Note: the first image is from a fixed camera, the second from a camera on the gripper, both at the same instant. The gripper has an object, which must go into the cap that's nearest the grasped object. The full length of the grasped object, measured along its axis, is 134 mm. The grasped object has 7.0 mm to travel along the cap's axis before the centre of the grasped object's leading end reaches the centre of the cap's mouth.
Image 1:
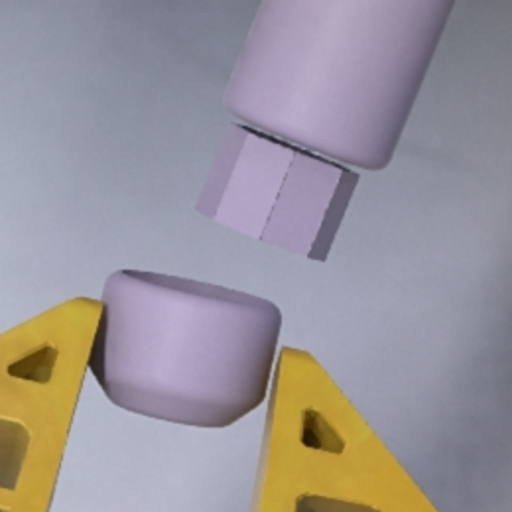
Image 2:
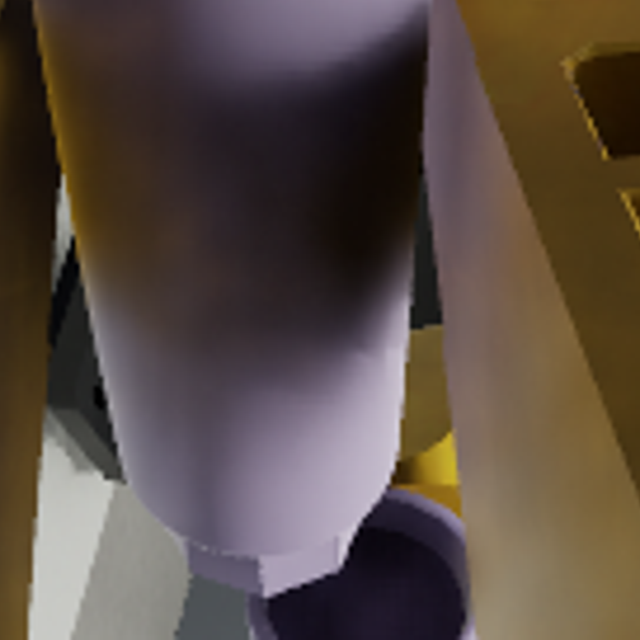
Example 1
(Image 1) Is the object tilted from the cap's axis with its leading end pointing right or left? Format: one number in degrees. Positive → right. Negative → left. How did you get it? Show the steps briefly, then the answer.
Leading end at (259, 235)
20 mm back along its center line: (322, 81)
If it were straight, that would be at (295, 73)
The difference has a component of 28.1 px right
At about 8.36 px/mm, that's 28.1 / 8.36 = 3.4 mm
Its rear end leans asin(3.4 / 20) = 10° that way, so its leading end points left
=> -10
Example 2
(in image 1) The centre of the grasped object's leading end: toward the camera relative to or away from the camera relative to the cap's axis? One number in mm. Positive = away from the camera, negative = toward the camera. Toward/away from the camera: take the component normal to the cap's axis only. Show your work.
Image 1: leading end at (259, 235), cap at (196, 287)
Image 2: leading end at (263, 512), cap at (370, 589)
Let g be the gap along the axis, d the offset away from image 1's camera, and s the offset to the right in image 1
s ≈ 6.0 mm
In image 1 it looks 7.7 mm out along the axis: 1.0 g + 0.08 d = 7.7
In image 2 it looks -10.0 mm across the axis (right is positive): -0.98 d - 0.2 s = -10.0
Solving: g = 7.0 mm, d = 9.0 mm
=> 9.0
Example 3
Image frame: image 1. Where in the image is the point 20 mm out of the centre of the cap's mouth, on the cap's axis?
(232, 123)
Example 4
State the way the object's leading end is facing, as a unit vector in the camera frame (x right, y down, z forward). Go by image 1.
[-0.37, 0.92, 0.12]
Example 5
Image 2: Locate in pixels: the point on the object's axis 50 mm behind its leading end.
(243, 189)
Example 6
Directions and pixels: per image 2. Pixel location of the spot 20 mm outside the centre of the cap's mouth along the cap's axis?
(379, 539)
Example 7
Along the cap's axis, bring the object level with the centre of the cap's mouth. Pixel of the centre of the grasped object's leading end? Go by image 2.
(264, 531)
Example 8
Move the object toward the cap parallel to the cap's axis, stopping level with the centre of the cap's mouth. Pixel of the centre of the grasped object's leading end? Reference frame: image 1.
(246, 292)
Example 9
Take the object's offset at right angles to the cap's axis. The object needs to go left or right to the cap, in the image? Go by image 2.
Right
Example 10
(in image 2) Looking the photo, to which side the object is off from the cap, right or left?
Left
